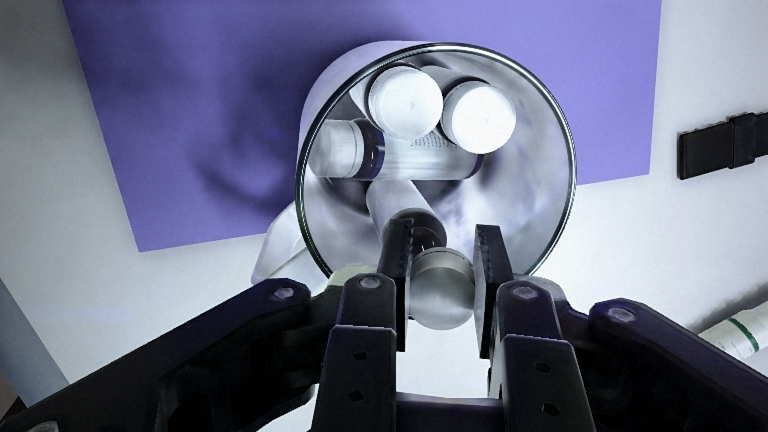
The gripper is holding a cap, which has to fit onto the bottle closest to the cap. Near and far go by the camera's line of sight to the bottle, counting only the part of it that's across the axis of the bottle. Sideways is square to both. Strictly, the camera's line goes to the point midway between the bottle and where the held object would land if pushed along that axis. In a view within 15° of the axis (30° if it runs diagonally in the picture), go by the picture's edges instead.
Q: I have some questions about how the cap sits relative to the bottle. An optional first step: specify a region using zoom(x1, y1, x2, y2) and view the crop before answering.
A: zoom(350, 170, 500, 320)
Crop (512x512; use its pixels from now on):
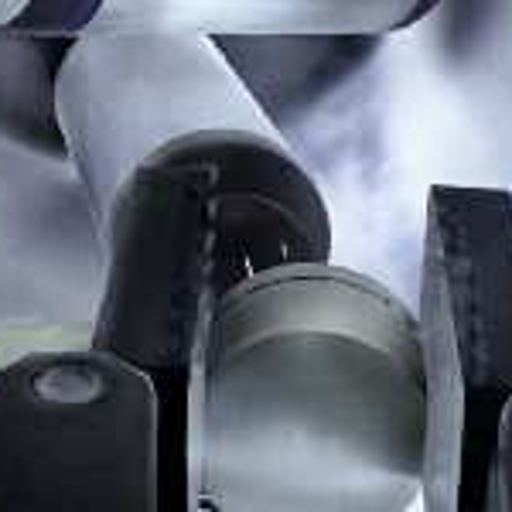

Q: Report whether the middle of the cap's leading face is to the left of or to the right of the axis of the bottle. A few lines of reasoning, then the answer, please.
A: Leading end at [309, 369], bottle at [241, 282]
Gap along the axis ≈ 21.3 mm
Pushed straight on, it lands at [258, 278]
Its miss has a component of 17.1 px to the right
Scale that way ≈ 9.76 px/mm
Offset = 17.1 / 9.76 = 1.8 mm
So: Right

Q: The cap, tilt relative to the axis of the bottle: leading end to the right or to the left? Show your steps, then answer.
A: Leading end at [309, 369]
10 mm back along its center line: [310, 423]
If it were straight, that would be at [338, 421]
The difference has a component of 25.5 px to the left
At about 11.67 px/mm, that's 25.5 / 11.67 = 2.2 mm
Its rear end leans asin(2.2 / 10) = 13° that way, so its leading end points to the right
So: Right

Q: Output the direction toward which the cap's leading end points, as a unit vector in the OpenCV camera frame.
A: [0.10, -0.35, 0.93]
